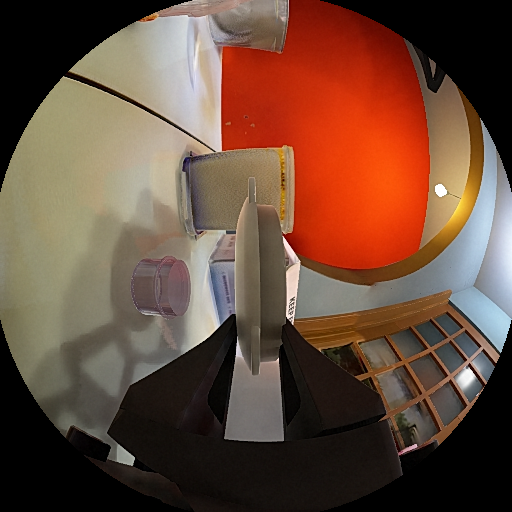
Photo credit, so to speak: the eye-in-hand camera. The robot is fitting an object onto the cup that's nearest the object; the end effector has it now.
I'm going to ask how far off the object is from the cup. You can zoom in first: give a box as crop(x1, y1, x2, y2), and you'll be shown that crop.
crop(70, 160, 310, 400)
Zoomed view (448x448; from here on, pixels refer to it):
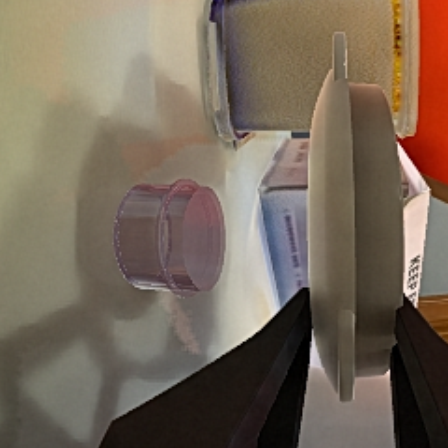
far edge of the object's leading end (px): (319, 232)
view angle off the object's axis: 87°
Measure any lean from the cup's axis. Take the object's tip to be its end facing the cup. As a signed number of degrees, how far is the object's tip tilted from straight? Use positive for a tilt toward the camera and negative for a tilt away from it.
+3°
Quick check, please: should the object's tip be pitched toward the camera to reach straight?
No
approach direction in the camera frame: [-1.00, 0.02, 0.01]
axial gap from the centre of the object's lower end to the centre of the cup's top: 38.9 mm
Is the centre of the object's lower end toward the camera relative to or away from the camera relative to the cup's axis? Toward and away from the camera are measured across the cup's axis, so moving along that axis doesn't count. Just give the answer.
away
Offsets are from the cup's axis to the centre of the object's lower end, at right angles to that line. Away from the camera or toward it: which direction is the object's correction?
Toward the camera.
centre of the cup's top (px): (206, 238)
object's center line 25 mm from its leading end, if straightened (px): (372, 229)
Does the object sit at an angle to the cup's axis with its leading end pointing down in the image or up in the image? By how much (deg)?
0°
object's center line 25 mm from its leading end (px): (372, 230)
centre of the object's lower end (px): (315, 231)
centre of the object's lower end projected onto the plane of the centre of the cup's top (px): (231, 230)
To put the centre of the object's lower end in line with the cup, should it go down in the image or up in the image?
down
